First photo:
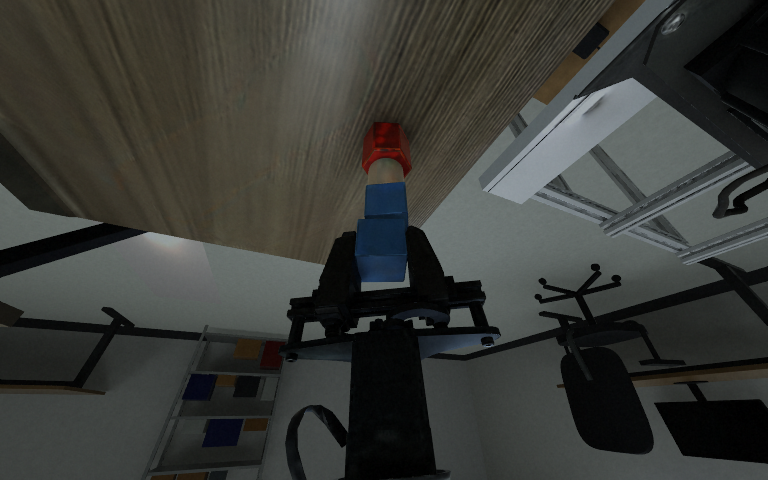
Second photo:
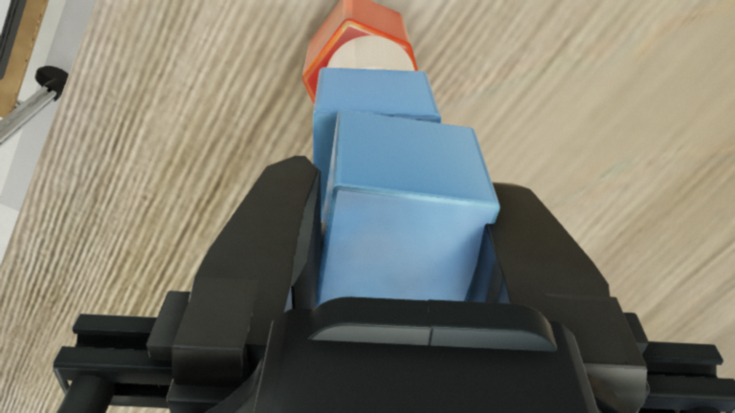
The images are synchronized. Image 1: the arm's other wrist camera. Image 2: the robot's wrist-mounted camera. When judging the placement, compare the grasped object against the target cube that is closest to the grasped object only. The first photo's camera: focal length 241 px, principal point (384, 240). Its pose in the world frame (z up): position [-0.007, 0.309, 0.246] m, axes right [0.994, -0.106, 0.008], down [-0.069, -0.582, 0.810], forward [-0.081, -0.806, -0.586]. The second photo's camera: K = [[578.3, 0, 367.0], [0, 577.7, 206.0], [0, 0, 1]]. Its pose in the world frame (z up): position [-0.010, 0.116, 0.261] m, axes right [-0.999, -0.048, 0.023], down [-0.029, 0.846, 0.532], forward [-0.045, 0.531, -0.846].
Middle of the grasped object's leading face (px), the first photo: (381, 233)
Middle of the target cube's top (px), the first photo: (387, 228)
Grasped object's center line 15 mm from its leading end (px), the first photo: (381, 251)
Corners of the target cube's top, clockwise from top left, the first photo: (363, 215), (408, 212), (409, 239), (370, 242)
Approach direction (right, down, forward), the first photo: [-0.01, -0.81, 0.59]
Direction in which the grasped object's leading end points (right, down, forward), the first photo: [-0.01, -0.77, 0.64]
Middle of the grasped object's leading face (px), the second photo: (395, 176)
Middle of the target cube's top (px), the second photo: (374, 171)
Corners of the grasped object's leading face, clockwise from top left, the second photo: (338, 107), (477, 126), (443, 235), (321, 220)
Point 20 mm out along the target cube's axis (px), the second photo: (377, 218)
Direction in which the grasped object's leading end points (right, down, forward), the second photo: [-0.01, -0.59, 0.81]
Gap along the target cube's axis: 0.37 cm
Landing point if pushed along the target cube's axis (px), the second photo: (394, 168)
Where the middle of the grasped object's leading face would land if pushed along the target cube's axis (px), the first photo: (381, 229)

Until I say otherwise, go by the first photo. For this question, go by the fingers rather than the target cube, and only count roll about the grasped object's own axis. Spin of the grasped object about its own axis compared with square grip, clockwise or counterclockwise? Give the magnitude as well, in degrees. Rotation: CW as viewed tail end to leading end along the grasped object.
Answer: 7° clockwise

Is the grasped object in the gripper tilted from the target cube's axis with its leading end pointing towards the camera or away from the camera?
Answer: Away

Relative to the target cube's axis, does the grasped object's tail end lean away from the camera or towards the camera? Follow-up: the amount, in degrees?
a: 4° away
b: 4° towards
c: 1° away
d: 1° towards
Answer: b

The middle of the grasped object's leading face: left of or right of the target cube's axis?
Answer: Left

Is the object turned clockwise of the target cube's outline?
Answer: Yes.

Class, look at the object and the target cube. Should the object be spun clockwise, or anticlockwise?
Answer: anticlockwise

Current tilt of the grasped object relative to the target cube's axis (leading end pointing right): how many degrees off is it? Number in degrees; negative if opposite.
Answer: 0

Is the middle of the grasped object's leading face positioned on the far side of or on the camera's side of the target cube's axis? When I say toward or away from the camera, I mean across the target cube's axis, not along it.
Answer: Far side

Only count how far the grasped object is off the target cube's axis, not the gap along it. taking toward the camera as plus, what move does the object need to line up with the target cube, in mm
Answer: +1.4 mm
